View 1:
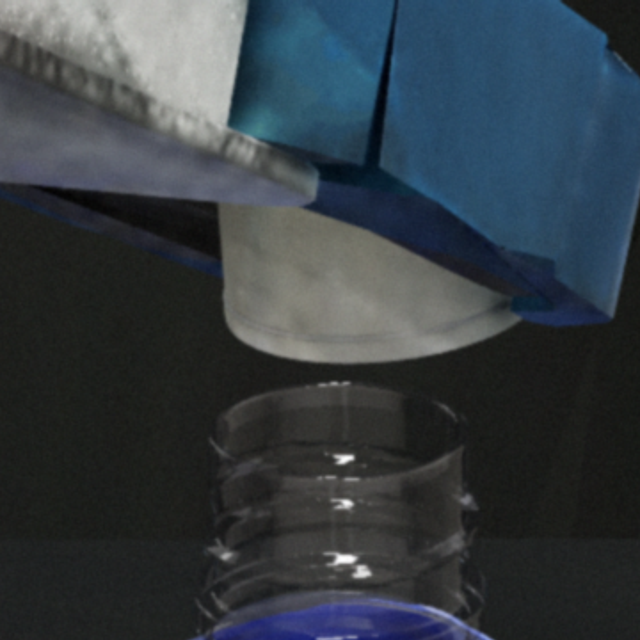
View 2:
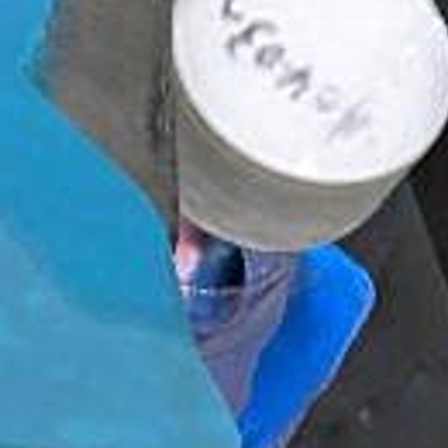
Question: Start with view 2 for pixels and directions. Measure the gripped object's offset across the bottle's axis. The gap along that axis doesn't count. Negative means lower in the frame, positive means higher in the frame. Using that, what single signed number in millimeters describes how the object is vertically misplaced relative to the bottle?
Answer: +6.1 mm

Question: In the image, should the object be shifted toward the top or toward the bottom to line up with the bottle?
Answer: Toward the bottom

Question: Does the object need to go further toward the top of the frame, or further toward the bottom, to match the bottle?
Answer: Further toward the bottom

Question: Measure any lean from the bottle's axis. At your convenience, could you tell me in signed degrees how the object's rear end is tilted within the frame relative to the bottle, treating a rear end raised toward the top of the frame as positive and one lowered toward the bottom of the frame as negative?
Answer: -3°

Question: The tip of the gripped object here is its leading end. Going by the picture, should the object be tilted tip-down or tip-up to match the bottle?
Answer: tip-down

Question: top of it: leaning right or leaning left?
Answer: left

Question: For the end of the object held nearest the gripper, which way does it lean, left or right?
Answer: left

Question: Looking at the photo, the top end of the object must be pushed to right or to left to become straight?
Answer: right

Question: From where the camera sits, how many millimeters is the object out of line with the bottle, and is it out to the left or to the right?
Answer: 3.9 mm, to the right
